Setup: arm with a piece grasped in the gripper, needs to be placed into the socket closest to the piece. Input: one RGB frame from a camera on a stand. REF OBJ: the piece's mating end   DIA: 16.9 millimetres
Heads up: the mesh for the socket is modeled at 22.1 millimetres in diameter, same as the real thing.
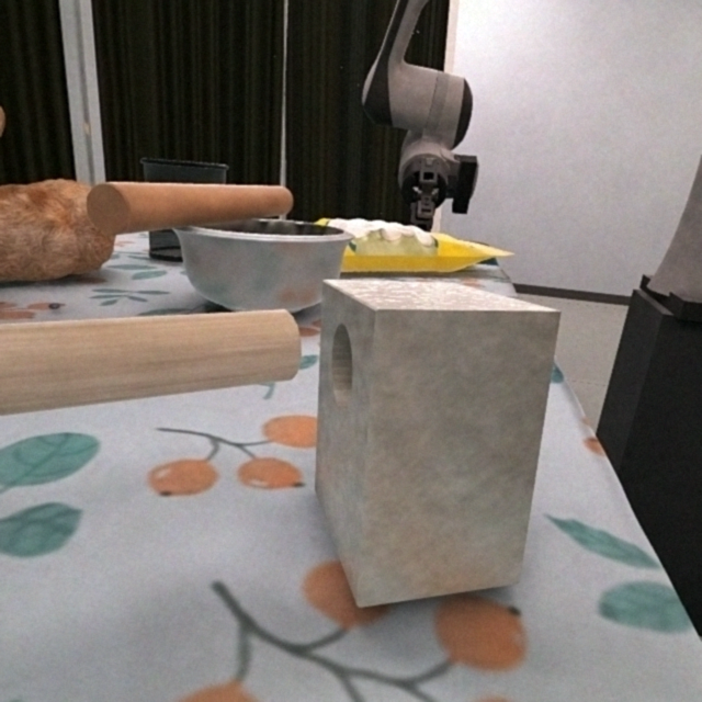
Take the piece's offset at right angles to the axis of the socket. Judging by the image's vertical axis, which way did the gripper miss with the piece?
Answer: Up
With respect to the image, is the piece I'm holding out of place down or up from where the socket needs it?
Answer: up
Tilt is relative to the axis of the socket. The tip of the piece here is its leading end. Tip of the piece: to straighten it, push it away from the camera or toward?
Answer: Toward
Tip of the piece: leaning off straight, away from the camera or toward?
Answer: Away
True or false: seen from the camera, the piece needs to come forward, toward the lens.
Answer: False
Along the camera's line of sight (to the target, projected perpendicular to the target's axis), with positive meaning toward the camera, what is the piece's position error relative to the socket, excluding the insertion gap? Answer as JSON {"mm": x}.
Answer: {"mm": 3.7}
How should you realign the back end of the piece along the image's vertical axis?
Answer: Tilt it up
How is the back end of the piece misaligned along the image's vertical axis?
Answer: Tilted down
